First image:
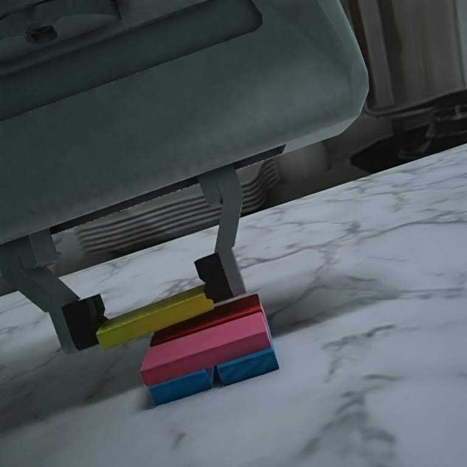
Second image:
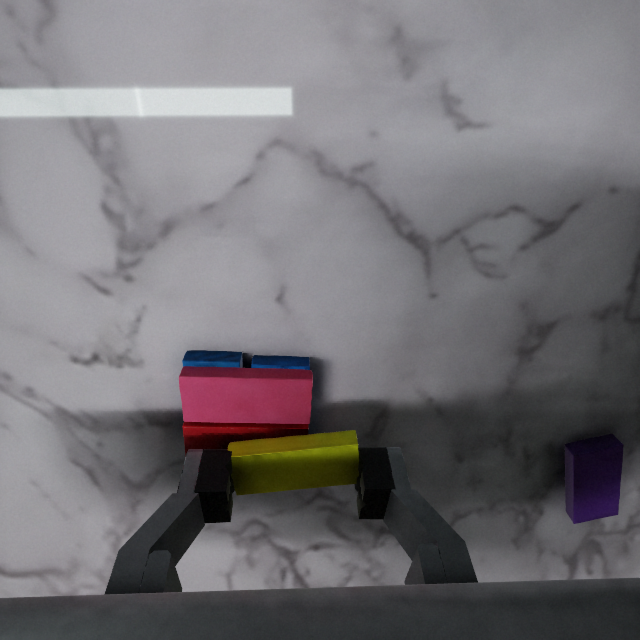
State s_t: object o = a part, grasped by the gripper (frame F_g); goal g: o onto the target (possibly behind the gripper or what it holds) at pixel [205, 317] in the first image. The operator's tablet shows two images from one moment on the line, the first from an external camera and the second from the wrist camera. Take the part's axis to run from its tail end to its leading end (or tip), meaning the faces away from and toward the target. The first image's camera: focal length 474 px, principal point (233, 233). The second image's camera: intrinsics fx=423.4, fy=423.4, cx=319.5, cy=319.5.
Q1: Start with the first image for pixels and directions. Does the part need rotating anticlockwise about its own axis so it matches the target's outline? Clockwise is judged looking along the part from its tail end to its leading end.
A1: no

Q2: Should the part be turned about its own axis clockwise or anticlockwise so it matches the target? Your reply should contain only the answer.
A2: clockwise

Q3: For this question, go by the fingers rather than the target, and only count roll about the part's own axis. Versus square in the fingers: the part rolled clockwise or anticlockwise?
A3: anticlockwise

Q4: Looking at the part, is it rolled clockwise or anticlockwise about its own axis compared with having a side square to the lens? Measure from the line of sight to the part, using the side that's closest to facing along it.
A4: clockwise

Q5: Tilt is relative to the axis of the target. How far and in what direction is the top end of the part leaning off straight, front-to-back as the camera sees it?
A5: 4° away from the camera

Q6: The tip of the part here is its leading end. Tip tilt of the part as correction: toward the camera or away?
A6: As correction, the tip should be tilted 4° away from the camera.

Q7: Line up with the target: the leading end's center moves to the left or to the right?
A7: right

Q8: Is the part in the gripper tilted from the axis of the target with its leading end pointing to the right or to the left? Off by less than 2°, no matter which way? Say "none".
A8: none
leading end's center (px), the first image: (160, 323)
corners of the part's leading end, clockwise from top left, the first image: (109, 337), (211, 298), (215, 308), (102, 352)
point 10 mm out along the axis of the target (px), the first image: (197, 293)
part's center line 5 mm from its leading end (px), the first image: (155, 311)
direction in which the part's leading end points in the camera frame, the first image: [0.33, 0.94, 0.09]
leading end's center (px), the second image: (295, 455)
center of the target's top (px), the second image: (246, 448)
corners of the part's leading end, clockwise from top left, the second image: (228, 441), (356, 429), (357, 467), (238, 479)
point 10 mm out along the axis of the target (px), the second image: (243, 470)
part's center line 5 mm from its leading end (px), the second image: (295, 466)
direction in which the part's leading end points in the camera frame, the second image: [-0.06, -0.52, 0.85]
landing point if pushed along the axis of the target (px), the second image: (295, 448)
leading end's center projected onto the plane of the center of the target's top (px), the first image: (163, 331)
